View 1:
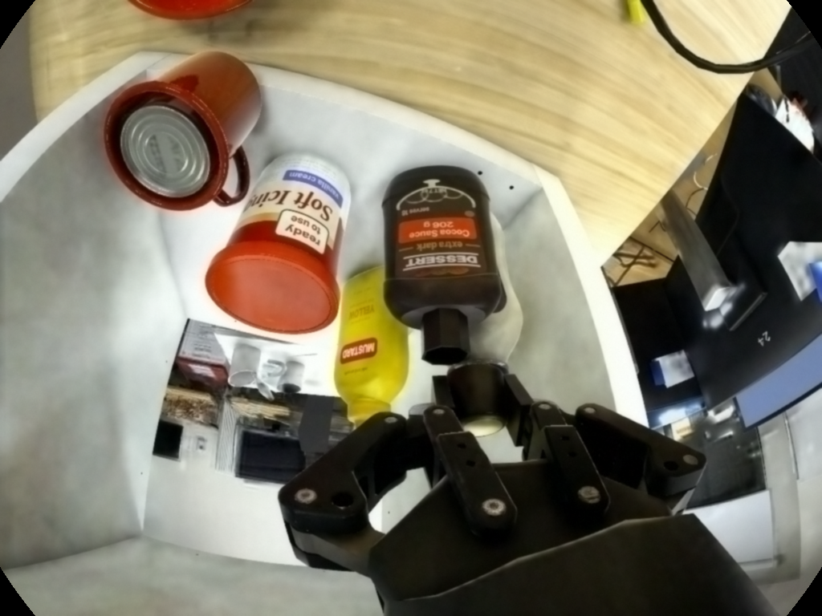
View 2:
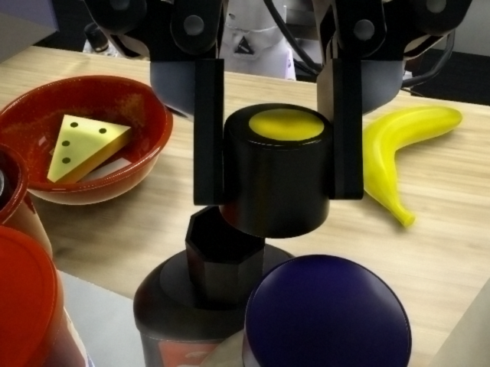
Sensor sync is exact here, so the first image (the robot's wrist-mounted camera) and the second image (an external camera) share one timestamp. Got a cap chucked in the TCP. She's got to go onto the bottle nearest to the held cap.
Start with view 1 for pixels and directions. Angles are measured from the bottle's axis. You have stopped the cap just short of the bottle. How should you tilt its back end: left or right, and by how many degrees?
Left, 2°

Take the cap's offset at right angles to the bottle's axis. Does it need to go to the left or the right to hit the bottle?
left

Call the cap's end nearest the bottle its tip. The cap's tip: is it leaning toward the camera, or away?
away

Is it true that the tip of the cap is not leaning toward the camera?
Yes

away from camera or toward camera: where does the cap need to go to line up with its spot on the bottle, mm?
toward camera, 3.6 mm
